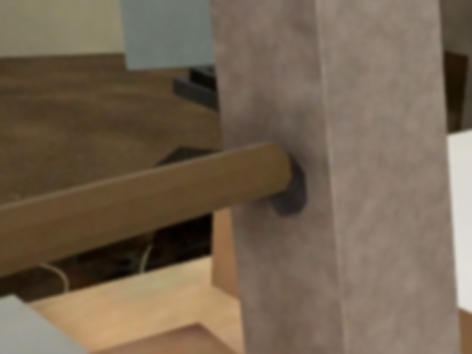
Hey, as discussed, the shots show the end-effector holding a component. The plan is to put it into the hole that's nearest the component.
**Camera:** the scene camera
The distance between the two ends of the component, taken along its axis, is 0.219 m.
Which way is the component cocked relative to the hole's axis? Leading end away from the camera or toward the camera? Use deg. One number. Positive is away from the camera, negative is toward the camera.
-1
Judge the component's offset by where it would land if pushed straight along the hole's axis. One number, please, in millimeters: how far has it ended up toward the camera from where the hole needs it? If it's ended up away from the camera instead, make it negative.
+3.8 mm
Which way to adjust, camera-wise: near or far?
Far.
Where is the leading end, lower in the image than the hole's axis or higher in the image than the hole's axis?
Higher
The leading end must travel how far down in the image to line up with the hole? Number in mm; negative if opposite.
3.7
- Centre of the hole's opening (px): [284, 185]
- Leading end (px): [274, 165]
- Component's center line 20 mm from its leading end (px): [166, 195]
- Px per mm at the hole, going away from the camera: 3.3
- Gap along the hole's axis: 3.9 mm
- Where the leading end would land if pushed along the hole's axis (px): [293, 162]
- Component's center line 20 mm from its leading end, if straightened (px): [164, 185]
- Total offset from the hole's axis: 5.3 mm
